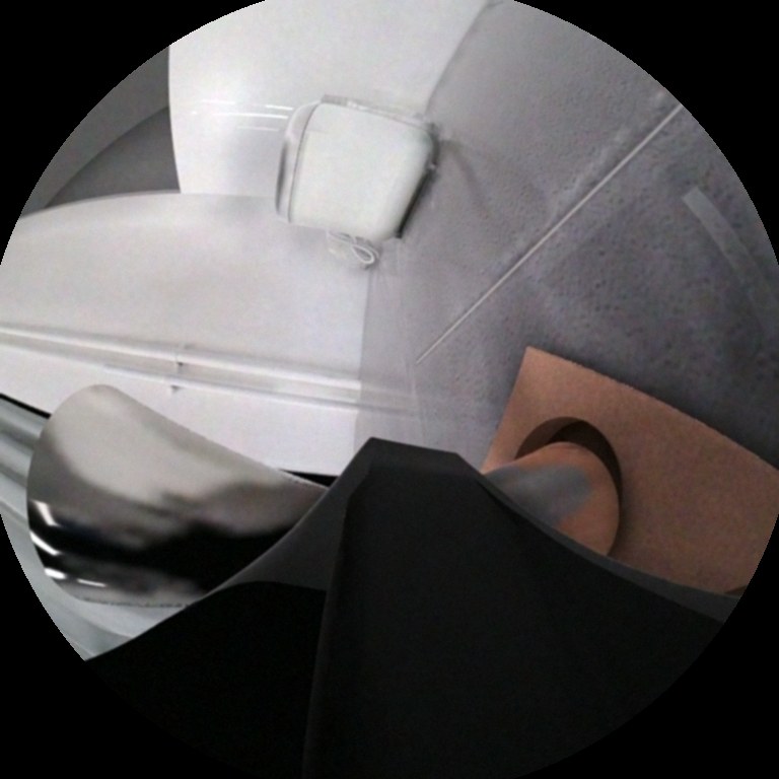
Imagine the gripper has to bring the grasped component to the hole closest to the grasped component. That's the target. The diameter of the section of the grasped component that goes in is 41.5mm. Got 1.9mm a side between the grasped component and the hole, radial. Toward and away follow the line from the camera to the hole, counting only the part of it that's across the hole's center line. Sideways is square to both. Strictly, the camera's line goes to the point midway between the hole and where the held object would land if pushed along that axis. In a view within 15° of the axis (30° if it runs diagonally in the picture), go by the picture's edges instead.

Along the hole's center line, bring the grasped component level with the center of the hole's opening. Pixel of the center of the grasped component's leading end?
(561, 512)

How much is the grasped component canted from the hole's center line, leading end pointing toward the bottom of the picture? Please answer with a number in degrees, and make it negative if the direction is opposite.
-1

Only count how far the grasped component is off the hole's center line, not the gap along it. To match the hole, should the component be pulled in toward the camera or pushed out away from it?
Pushed out

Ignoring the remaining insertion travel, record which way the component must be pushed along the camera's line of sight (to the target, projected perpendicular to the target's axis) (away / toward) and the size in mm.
Away, 1.3 mm

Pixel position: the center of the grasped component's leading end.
(558, 512)

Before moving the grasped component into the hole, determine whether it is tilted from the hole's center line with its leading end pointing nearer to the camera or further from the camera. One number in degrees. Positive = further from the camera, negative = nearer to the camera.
-1

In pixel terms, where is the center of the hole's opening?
(556, 491)
